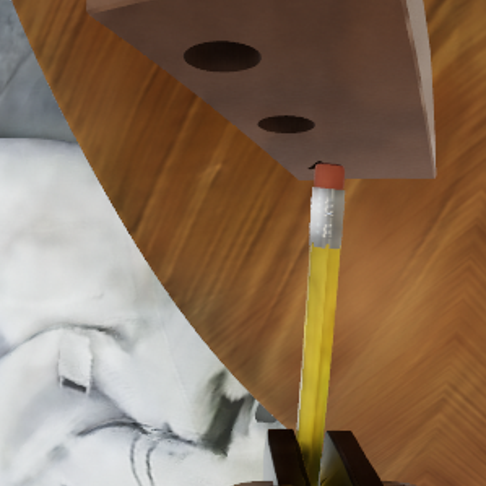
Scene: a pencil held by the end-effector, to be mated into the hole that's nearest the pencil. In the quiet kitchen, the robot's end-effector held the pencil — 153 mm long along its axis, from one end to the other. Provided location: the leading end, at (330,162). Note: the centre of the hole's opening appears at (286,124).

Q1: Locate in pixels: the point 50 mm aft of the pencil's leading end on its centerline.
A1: (314,373)
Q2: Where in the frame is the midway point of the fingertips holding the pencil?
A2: (303,463)
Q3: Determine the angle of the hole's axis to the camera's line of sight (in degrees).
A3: 73°
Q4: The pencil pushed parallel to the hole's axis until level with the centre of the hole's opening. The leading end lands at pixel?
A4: (329,125)
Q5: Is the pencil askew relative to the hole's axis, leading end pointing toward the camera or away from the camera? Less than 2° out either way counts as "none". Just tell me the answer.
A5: Toward
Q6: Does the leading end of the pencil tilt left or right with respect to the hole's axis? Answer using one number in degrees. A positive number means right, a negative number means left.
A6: 3
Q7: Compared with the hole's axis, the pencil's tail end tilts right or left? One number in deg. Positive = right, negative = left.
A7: -3
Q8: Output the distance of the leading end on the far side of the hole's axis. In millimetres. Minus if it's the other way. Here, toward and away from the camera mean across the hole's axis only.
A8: -0.2
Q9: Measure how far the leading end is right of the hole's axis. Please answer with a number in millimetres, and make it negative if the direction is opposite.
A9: 9.5
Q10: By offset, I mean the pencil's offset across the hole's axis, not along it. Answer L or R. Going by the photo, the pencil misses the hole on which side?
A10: R
